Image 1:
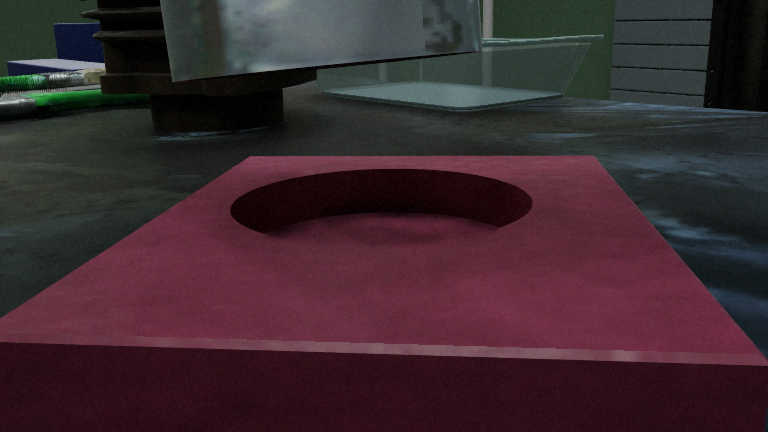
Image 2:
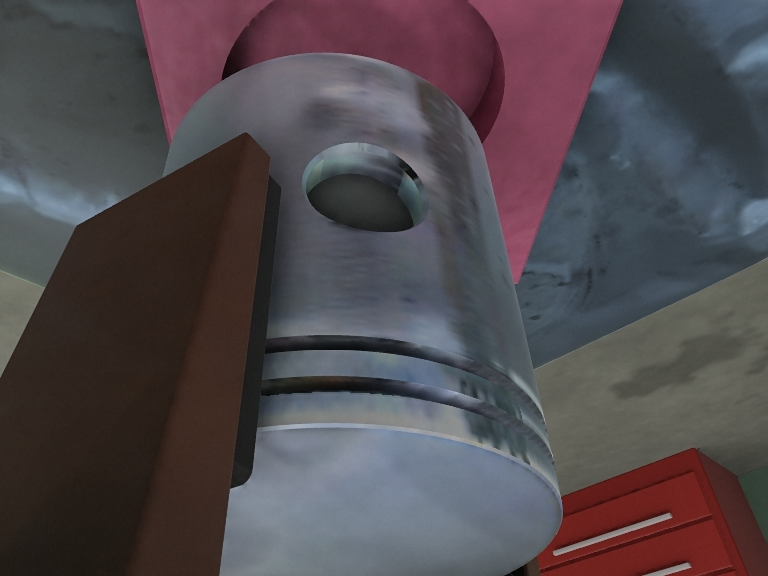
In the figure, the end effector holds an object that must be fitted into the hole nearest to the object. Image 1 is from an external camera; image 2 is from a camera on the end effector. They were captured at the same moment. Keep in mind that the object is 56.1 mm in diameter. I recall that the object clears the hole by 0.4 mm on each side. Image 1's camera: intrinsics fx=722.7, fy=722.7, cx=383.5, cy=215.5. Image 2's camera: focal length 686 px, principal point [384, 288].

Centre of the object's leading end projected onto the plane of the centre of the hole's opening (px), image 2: [320, 106]
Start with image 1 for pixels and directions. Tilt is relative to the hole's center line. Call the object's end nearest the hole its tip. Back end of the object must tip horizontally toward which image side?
Right
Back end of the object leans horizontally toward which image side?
Left
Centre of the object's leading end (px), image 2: [330, 196]
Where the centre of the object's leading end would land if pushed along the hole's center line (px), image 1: [335, 198]
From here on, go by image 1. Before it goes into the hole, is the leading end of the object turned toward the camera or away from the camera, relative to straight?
toward
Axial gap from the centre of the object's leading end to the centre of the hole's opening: 25 mm
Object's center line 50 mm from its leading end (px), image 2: [328, 453]
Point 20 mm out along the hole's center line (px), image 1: [378, 94]
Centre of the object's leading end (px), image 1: [329, 66]
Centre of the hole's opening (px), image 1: [381, 199]
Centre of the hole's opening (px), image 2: [365, 106]
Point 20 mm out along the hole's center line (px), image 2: [376, 175]
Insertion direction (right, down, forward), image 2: [-0.12, -0.80, 0.59]
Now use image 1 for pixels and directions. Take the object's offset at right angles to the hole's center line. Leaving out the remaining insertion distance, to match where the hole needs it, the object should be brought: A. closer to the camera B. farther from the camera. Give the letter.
A
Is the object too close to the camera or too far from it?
Too far
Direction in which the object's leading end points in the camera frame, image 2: [-0.05, -0.76, 0.65]
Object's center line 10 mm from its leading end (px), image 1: [323, 11]
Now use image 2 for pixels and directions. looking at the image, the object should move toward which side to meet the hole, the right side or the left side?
the right side
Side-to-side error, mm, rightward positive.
-9 mm
